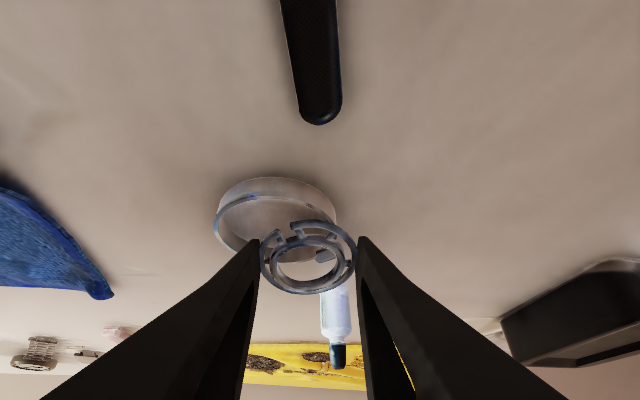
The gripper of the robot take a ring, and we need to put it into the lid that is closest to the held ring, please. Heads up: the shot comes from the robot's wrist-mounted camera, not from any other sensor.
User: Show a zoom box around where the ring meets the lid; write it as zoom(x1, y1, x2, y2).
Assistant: zoom(130, 20, 450, 340)
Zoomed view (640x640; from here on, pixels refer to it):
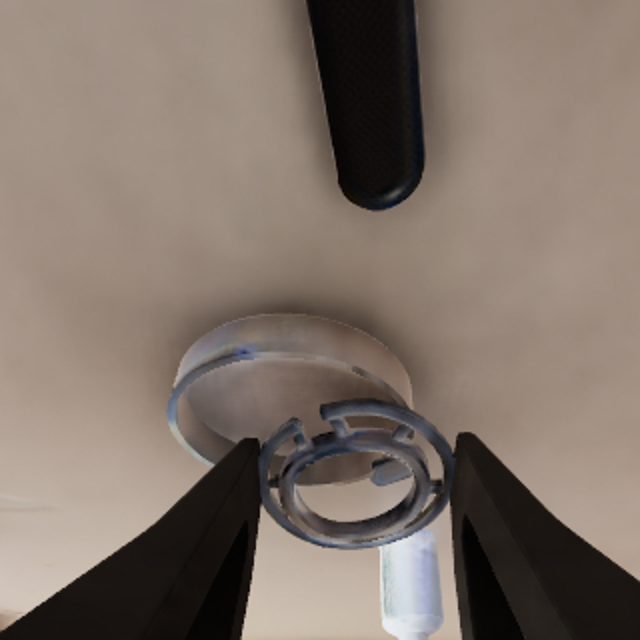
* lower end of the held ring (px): (352, 475)
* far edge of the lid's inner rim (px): (292, 485)
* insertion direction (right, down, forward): [0.00, -0.77, 0.64]
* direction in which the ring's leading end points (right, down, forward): [-0.01, -0.58, 0.82]
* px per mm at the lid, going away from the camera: 2.8
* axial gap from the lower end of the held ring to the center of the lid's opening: 7 mm
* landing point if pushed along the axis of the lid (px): (353, 443)
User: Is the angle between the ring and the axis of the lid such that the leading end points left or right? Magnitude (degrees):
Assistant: 1 degree right
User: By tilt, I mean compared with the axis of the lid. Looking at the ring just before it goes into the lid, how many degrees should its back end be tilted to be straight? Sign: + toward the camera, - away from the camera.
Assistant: -15°
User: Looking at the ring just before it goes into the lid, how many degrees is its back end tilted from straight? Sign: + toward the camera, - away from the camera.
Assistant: +15°
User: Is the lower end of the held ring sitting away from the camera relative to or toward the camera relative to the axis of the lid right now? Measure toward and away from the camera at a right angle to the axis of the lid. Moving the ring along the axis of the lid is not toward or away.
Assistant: away
